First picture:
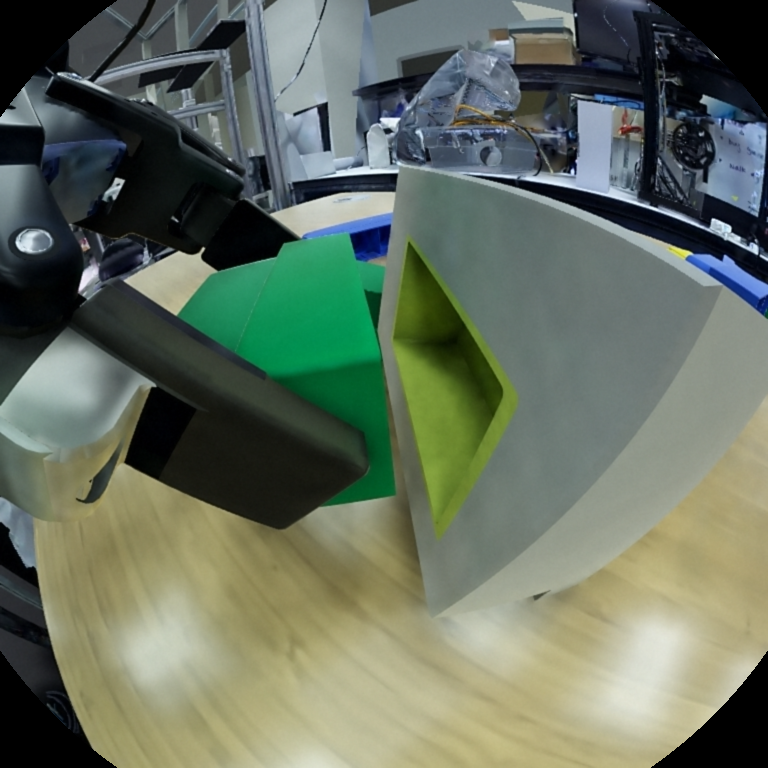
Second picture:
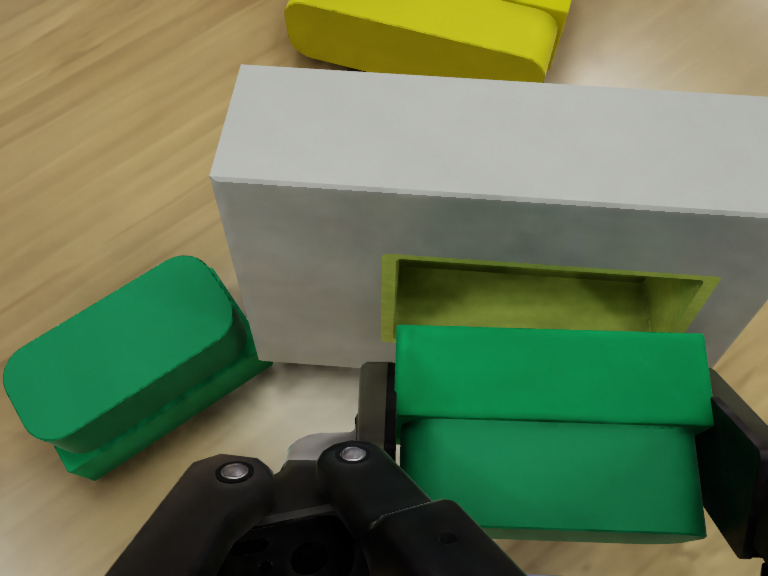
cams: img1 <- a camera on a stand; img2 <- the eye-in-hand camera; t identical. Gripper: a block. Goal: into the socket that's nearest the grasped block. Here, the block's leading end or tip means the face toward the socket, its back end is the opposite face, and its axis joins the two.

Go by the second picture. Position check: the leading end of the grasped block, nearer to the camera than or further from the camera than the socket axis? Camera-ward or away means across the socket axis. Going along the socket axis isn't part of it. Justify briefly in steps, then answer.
The second picture: leading end at (536, 351), socket at (534, 312)
The first picture: leading end at (366, 332), socket at (422, 353)
Let g be the gap along the axis, d the offset away from the second picture's camera, and s the offset to the right in the second picture
s ≈ 0.0 mm
In the second picture it looks 8.7 mm out along the axis: 0.84 g + 0.54 d = 8.7
In the first picture it looks -4.2 mm across the axis (down is positive): 0.92 d + 0.38 s = -4.2
Solving: g = 13.3 mm, d = -4.6 mm
Answer: Nearer

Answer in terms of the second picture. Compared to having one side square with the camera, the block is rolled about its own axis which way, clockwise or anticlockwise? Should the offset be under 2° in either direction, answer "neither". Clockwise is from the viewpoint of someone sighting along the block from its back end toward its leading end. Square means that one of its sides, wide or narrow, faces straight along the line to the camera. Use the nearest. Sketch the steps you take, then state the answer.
Across its leading end, its midline runs from (395, 347) to (678, 355)
Square to the camera, that would run from (398, 355) to (685, 347)
So it's rolled about 11° clockwise
Answer: Clockwise

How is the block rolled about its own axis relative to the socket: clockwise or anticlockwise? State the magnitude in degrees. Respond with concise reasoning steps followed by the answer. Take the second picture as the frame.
Across its leading end, its midline runs from (395, 347) to (678, 355)
Matched to the socket, that would run from (395, 346) to (677, 356)
So it's rolled about 1° anticlockwise
Answer: 1° anticlockwise

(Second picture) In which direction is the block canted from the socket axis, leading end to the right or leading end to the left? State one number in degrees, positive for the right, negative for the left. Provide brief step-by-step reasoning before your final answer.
Leading end at (536, 351)
30 mm back along its center line: (542, 489)
If it were straight, that would be at (542, 482)
The difference has a component of 0.5 px to the right
At about 5.01 px/mm, that's 0.5 / 5.01 = 0.1 mm
Its back end leans asin(0.1 / 30) = 0° that way
Answer: 0

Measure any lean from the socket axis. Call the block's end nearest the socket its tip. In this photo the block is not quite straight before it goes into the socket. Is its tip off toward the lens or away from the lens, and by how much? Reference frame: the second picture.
Toward the lens, 12°
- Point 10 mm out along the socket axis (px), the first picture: (379, 351)
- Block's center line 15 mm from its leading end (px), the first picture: (298, 343)
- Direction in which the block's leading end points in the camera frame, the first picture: [0.98, -0.16, 0.06]
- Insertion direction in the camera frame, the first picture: [0.99, 0.02, 0.16]
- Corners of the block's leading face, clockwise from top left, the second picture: (396, 323), (705, 333), (655, 375), (395, 367)
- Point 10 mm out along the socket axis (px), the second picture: (536, 349)
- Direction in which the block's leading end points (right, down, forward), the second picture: [0.03, -0.92, 0.38]
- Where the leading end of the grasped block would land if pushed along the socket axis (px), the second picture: (534, 302)
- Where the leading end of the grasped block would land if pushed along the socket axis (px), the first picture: (424, 335)
